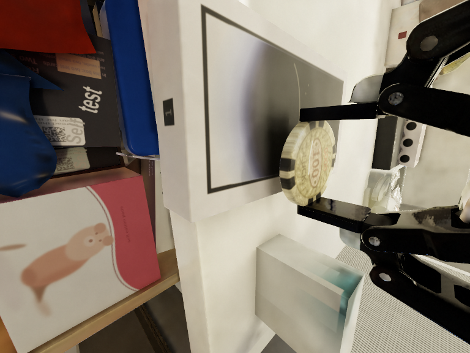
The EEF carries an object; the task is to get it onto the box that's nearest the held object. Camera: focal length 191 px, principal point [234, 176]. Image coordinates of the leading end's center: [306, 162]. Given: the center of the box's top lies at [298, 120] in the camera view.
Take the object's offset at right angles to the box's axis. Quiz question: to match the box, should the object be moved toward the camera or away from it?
Away from it

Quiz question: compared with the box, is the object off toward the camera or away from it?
Toward it

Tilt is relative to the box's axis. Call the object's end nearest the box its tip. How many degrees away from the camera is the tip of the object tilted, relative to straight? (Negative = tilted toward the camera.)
2°

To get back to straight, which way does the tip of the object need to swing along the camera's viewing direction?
Toward the camera

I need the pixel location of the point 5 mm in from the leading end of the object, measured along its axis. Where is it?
[313, 163]

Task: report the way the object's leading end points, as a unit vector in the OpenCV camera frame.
[-0.65, -0.17, 0.74]

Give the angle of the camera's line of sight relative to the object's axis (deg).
62

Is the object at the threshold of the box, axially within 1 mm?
no

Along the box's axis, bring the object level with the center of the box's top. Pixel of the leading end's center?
[290, 161]

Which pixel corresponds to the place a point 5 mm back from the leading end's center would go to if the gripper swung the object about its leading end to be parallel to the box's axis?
[313, 163]
